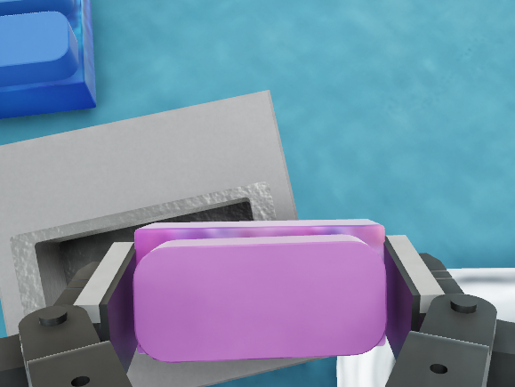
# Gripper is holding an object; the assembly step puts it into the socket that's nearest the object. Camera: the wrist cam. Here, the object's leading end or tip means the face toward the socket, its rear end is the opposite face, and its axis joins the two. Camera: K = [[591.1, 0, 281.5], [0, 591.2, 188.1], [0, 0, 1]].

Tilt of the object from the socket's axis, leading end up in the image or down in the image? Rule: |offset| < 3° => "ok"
Up

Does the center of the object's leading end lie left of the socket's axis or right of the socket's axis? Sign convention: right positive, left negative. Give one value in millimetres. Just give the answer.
31

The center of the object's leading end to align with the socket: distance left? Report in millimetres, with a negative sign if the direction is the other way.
31

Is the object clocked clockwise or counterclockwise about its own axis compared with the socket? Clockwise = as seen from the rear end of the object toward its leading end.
Clockwise

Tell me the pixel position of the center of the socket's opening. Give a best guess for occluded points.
[153, 274]

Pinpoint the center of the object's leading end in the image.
[262, 275]

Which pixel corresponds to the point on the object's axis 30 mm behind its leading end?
[264, 296]

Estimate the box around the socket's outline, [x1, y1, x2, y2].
[33, 195, 272, 354]

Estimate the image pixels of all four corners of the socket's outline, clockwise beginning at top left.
[33, 243], [248, 195], [272, 304], [55, 354]

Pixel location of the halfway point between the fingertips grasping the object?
[261, 275]

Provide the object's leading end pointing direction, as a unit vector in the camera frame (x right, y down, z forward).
[-0.05, -0.02, 1.00]

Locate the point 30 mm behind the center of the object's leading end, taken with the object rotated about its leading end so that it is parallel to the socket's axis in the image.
[264, 283]

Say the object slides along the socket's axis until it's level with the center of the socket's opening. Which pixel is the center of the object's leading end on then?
[261, 273]
